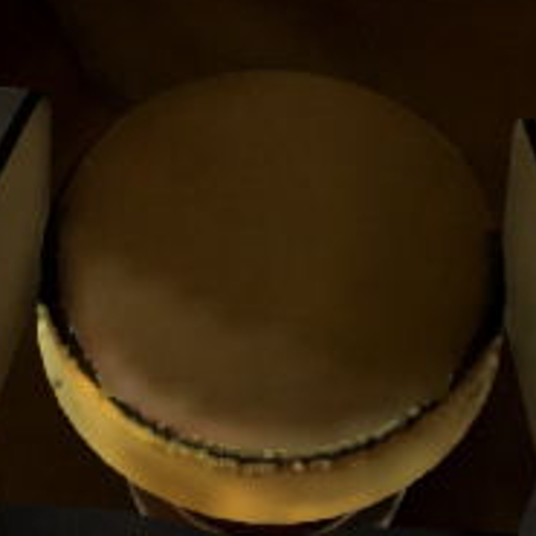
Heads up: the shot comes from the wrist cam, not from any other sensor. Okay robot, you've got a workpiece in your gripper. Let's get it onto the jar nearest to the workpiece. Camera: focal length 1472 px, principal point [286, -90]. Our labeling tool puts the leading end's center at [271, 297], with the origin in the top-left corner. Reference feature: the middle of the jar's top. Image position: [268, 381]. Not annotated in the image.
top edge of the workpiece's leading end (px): [270, 113]
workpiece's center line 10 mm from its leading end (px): [274, 246]
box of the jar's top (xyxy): [130, 246, 407, 529]
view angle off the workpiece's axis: 31°
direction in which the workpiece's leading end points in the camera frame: [-0.04, 0.72, 0.69]
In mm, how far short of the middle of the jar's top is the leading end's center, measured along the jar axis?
Hard to tell from nearly end-on: roughly 66 to 91 mm. A look from the side would settle it.
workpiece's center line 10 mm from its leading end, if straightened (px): [271, 270]
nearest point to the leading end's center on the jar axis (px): [268, 236]
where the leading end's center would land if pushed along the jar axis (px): [270, 427]
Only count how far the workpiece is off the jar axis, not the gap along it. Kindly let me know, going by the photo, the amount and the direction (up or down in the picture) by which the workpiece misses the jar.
Down, 6.9 mm
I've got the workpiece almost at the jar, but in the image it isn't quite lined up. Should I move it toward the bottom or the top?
top
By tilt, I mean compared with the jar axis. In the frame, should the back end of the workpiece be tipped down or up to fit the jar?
down
